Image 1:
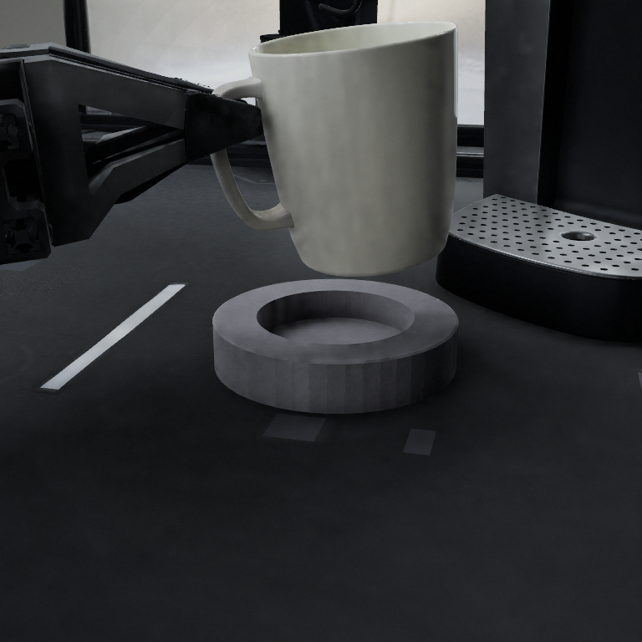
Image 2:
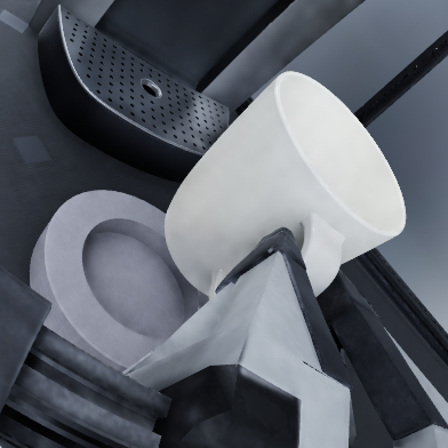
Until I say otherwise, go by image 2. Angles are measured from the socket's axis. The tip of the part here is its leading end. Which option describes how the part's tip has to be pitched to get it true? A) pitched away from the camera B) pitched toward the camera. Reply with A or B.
B
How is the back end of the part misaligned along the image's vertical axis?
Tilted down
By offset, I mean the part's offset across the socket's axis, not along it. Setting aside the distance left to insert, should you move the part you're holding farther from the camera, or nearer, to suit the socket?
Nearer
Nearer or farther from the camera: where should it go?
nearer
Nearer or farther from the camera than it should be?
farther
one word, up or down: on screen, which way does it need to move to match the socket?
up
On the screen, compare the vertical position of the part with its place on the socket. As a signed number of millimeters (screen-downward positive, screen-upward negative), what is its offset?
+13 mm
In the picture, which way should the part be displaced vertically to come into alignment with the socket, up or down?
Up
